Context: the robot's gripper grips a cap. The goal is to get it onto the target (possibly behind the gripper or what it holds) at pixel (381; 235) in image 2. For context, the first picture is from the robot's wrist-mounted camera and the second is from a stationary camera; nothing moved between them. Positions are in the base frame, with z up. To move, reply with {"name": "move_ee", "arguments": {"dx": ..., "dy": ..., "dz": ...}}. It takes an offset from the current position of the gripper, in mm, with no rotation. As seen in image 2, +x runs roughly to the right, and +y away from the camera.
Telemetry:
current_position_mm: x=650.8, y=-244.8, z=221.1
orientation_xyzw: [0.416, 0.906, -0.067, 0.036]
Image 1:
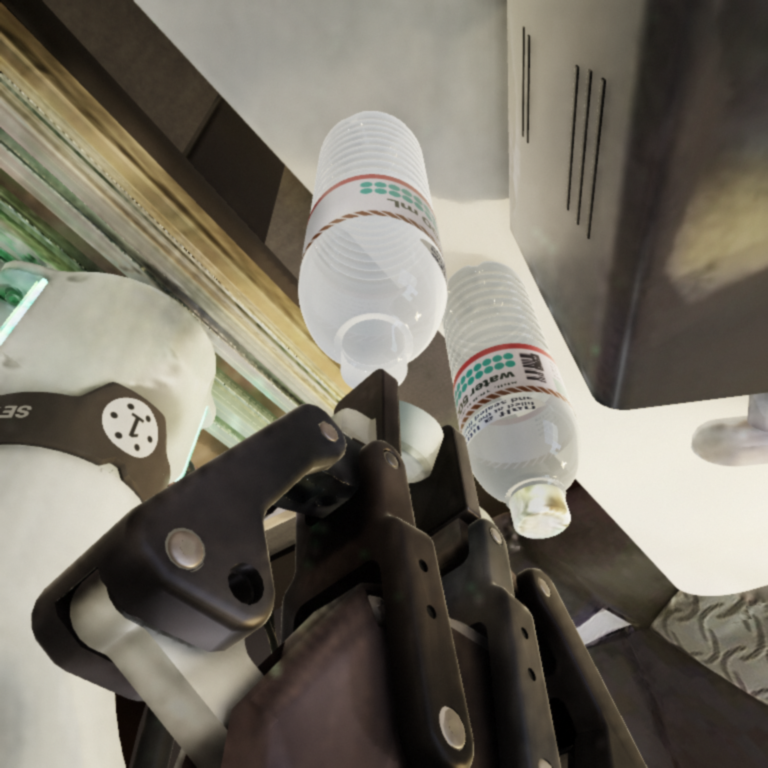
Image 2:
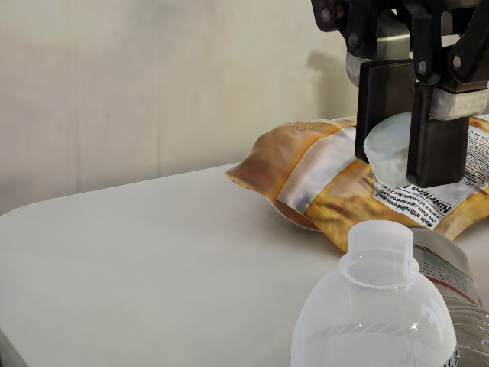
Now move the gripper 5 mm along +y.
{"name": "move_ee", "arguments": {"dx": 0.0, "dy": 5.0, "dz": 0.0}}
